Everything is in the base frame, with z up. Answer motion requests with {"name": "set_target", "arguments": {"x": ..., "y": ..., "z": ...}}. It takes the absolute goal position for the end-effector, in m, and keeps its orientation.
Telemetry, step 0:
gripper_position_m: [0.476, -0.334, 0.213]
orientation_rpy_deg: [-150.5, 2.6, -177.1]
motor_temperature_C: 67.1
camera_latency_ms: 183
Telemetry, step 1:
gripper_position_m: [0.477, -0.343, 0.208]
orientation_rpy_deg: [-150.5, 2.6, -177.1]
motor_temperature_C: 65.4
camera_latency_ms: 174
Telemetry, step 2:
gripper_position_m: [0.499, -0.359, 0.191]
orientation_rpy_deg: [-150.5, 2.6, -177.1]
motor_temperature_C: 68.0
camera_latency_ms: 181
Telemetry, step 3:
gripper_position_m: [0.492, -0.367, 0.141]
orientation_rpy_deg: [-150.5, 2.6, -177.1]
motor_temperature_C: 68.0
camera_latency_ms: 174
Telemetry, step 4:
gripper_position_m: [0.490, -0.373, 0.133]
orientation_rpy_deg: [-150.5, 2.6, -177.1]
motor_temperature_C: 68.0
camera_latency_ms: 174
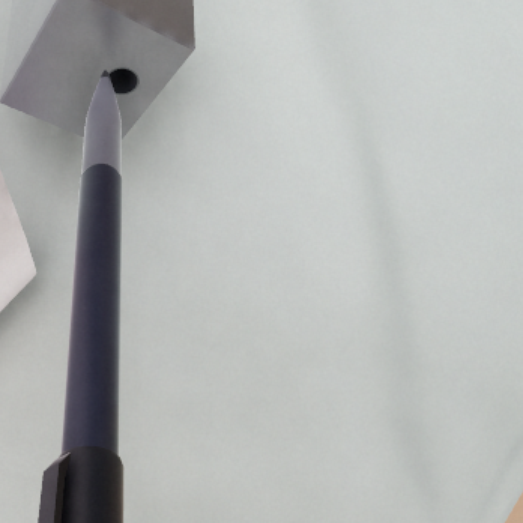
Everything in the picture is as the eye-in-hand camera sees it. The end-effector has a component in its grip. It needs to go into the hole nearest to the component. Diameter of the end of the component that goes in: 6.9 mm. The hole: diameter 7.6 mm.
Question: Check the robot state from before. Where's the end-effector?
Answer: [0.490, -0.373, 0.133]
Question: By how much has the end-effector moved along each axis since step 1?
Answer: [0.013, -0.030, -0.075]
